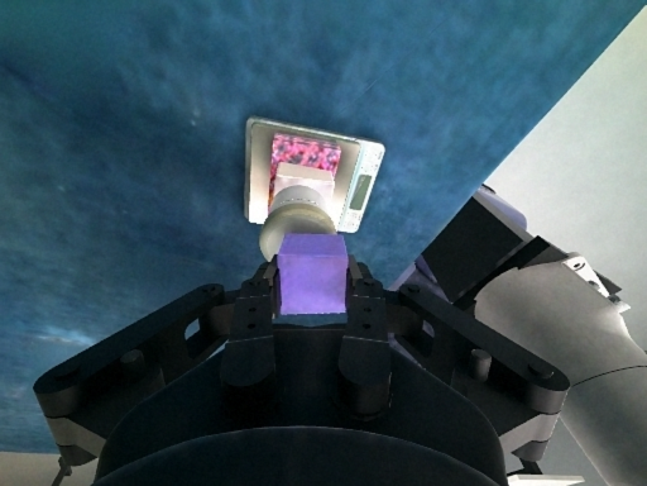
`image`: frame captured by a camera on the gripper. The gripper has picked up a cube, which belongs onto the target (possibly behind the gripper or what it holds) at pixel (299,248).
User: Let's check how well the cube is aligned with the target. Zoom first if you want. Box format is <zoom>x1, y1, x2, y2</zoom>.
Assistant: <zoom>220, 190, 380, 350</zoom>
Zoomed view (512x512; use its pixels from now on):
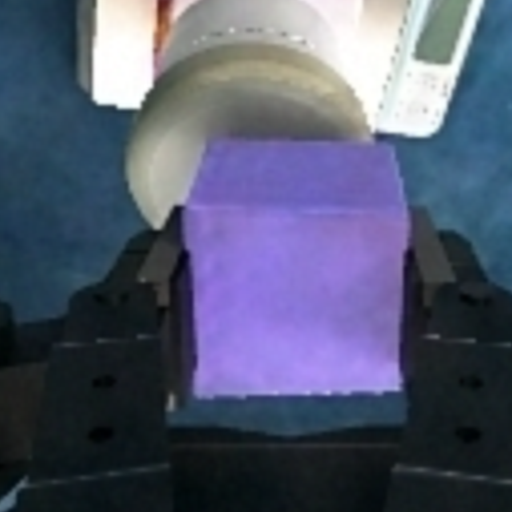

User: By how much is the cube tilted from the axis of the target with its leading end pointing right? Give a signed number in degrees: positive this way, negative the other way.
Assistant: 3

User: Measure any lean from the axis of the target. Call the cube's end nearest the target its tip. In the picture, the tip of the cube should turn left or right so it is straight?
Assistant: left

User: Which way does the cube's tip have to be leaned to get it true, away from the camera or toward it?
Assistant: Toward

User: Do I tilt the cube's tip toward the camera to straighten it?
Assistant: Yes.
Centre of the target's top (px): (252, 185)
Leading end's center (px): (301, 217)
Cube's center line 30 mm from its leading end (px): (298, 293)
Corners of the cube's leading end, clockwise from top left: (204, 137), (394, 136), (390, 291), (214, 294)
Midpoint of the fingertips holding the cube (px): (300, 264)
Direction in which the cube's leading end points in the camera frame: [-0.02, -0.38, 0.92]
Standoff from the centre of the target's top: 10.5 mm
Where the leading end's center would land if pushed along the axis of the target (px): (298, 186)
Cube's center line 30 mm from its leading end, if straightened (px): (309, 327)
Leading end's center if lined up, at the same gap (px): (252, 217)
